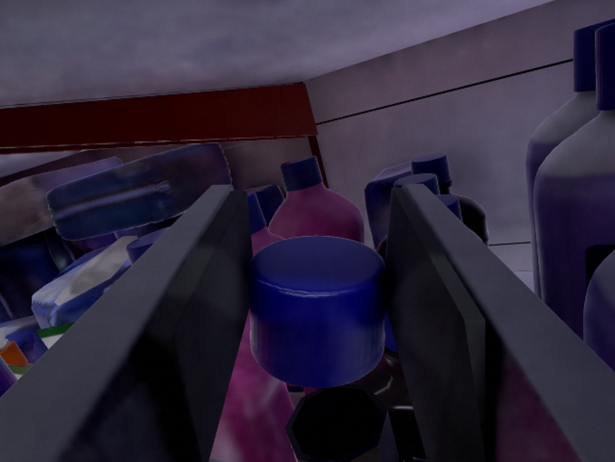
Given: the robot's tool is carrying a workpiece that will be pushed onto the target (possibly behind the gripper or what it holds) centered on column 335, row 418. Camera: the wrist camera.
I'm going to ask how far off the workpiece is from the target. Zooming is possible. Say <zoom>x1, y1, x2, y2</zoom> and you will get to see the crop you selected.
<zoom>140, 162, 440, 462</zoom>
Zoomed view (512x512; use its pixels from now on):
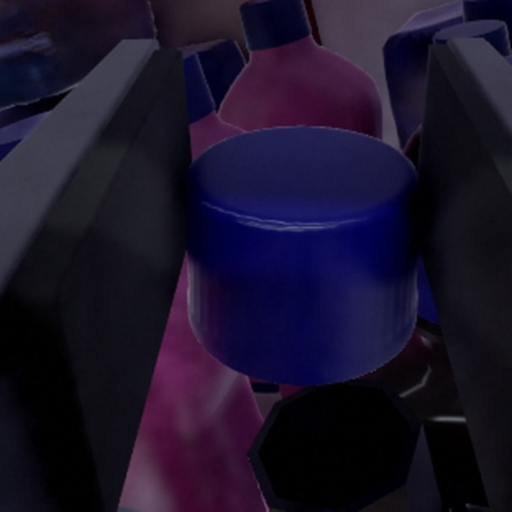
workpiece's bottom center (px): [301, 301]
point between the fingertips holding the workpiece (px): [301, 134]
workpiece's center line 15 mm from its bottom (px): [301, 196]
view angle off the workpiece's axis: 53 degrees
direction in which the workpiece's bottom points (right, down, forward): [0.01, 0.93, 0.36]
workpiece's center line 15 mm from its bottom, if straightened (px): [271, 197]
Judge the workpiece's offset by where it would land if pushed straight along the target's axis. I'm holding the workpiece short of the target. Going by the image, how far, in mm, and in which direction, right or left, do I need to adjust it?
1.1 mm, left
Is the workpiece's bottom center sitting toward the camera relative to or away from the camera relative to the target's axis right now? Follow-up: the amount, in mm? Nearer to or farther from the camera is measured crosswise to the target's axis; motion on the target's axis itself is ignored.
away, 3.8 mm
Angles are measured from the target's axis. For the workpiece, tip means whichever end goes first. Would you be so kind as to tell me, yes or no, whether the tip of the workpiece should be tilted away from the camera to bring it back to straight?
No
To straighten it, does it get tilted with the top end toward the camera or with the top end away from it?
Top away
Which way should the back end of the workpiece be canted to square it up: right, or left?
It should be canted left.
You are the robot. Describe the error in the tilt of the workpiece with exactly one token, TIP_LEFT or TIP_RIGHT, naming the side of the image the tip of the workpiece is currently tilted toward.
TIP_LEFT
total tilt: 14 degrees
